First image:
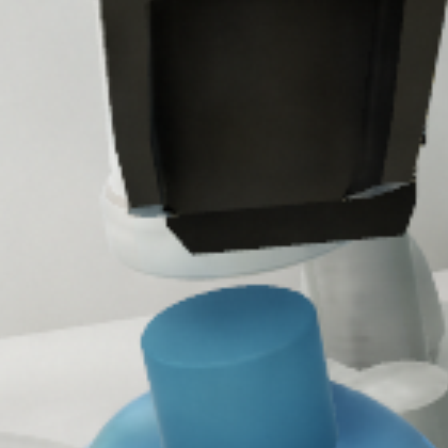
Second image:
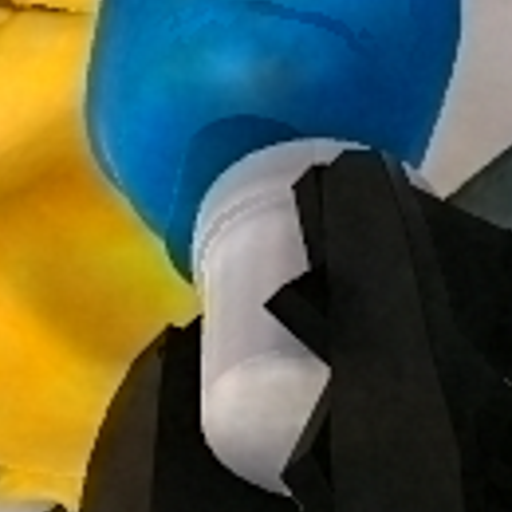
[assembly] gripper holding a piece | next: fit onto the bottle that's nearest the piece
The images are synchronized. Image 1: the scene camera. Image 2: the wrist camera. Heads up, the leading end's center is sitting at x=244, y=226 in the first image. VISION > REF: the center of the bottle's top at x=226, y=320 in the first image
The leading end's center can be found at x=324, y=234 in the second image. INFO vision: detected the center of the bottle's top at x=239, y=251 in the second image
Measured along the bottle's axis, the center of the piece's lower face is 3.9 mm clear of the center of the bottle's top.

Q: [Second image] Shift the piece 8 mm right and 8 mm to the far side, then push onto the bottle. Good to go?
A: No. That move goes the wrong way. Move the piece 8 mm left and 8 mm to the far side. Then slide it straight on.

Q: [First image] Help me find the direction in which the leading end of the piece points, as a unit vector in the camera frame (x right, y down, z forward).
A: [0.19, 0.93, 0.30]

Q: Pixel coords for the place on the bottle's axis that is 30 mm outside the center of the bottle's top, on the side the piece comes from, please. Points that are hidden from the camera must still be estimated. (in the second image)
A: x=201, y=496

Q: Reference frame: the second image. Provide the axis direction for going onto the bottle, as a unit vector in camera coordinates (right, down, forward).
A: [0.08, -0.56, 0.82]

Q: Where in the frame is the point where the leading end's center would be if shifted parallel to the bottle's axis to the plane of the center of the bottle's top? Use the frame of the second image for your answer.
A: x=327, y=206

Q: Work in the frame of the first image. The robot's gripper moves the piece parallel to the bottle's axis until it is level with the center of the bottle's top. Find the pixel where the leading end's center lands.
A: x=252, y=265

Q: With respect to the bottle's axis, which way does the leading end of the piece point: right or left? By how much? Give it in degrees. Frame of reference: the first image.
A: left, 1 deg
